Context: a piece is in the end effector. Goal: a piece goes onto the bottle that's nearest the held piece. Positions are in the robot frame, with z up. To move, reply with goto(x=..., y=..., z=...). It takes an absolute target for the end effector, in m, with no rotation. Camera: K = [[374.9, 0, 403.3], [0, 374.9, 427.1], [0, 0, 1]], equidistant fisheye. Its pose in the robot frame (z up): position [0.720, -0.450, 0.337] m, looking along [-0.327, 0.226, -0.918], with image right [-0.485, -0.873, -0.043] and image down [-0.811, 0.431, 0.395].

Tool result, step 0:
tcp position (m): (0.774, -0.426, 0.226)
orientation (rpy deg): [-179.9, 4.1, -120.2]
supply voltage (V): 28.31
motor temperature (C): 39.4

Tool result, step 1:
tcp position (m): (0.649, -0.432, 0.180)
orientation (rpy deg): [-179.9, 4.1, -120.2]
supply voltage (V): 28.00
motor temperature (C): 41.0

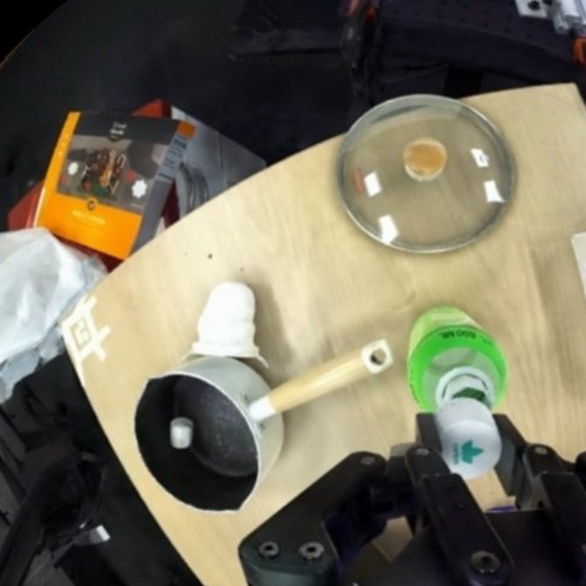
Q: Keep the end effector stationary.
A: goto(x=0.649, y=-0.432, z=0.180)

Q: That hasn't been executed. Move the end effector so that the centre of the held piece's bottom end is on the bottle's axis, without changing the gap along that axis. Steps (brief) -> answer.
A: Now at (0.649, -0.432, 0.180)
Move by (-0.001, -0.006, 0.000)
x: 0.649 - 0.001 = 0.648
y: -0.432 - 0.006 = -0.438
z: 0.180 + 0.000 = 0.180
So: goto(x=0.648, y=-0.438, z=0.180)

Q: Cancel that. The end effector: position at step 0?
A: (0.774, -0.426, 0.226)
